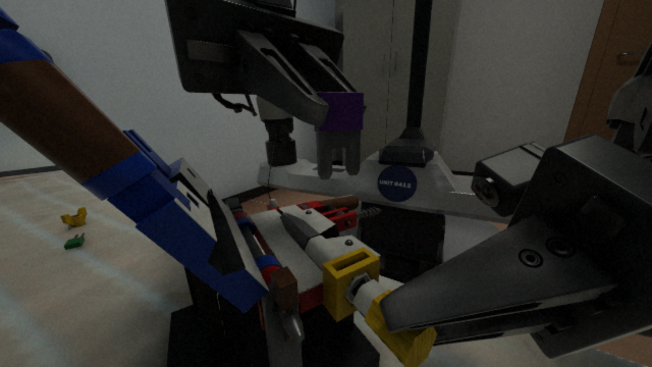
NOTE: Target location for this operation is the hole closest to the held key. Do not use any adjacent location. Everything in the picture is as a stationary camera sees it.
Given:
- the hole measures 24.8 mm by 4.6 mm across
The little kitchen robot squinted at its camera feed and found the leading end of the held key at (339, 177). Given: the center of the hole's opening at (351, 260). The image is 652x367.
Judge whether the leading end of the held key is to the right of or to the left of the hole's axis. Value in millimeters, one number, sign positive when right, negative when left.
-7.1
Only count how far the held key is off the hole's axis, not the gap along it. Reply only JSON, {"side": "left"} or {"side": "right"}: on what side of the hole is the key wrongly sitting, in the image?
{"side": "left"}
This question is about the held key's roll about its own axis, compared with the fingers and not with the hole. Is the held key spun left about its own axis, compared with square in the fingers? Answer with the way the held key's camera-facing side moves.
yes
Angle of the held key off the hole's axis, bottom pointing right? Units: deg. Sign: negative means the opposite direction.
0
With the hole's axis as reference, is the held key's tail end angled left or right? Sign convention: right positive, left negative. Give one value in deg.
0
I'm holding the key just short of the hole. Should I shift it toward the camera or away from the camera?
I should shift it toward the camera.
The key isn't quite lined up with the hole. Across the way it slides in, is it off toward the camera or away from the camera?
away
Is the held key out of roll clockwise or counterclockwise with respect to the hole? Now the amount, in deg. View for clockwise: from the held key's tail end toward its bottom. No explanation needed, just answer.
clockwise, 8°
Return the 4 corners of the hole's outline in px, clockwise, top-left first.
(330, 265), (363, 251), (370, 256), (337, 271)
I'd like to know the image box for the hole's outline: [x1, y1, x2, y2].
[330, 251, 370, 271]
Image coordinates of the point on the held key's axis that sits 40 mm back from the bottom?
(338, 98)
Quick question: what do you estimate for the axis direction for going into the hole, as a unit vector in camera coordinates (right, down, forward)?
[0.02, 0.96, 0.28]
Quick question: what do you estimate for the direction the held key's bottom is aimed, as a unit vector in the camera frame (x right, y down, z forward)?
[0.03, 0.96, 0.29]
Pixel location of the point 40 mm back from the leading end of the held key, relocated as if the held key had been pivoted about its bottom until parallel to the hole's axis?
(339, 98)
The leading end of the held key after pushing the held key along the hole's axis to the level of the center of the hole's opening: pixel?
(339, 256)
